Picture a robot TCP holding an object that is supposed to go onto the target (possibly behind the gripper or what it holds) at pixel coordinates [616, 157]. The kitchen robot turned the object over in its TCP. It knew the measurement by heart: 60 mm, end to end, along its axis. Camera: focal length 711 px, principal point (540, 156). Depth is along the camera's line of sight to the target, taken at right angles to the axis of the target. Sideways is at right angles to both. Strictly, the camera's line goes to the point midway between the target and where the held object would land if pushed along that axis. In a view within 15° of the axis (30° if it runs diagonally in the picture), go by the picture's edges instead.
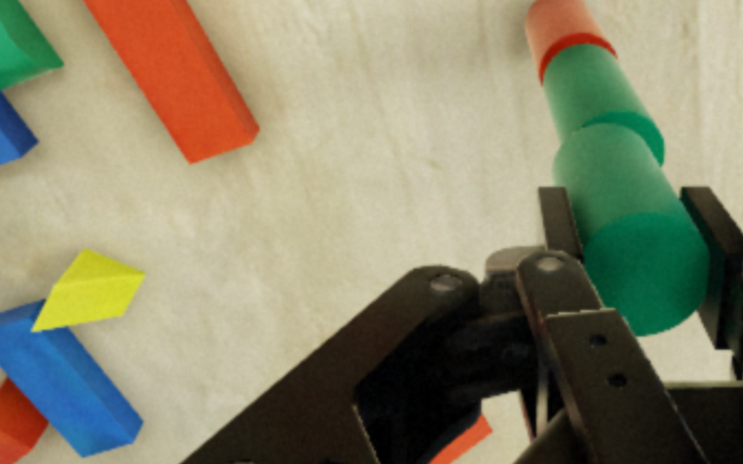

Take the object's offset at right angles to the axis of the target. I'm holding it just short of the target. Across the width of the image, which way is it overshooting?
To the left.

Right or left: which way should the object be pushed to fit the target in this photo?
It should be pushed to the right.

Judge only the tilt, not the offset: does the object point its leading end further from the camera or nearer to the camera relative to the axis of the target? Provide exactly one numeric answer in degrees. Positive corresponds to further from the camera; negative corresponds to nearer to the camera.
7.4

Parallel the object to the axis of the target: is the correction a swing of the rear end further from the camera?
yes
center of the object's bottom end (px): (602, 171)
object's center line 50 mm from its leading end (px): (634, 255)
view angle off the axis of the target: 30.1°
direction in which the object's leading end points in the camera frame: [-0.06, -0.35, 0.93]
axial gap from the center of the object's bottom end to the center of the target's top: 4 mm
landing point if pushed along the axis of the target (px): (600, 165)
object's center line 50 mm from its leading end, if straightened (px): (644, 278)
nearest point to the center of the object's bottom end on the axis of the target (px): (618, 164)
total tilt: 7.4°
